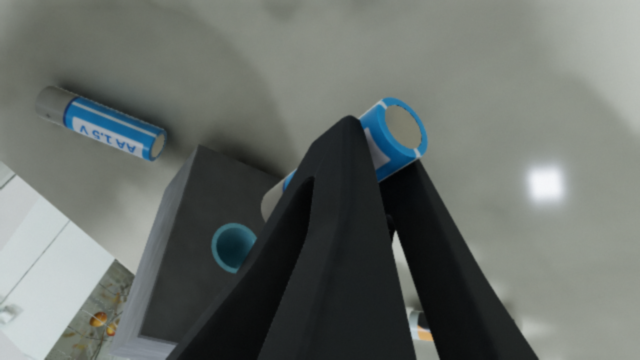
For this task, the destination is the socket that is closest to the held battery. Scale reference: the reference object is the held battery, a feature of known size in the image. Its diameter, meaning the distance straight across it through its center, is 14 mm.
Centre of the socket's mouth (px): (236, 247)
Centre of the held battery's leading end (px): (280, 213)
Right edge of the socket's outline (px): (255, 251)
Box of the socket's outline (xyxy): [216, 227, 255, 268]
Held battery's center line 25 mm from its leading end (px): (331, 177)
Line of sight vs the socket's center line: 30°
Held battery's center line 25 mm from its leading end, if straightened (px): (330, 176)
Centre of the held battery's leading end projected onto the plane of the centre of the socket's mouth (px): (231, 249)
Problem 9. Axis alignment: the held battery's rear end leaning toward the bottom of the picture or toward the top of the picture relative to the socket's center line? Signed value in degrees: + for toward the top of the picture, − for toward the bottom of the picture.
0
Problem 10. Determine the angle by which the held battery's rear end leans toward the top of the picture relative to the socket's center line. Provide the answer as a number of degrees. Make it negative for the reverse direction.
0
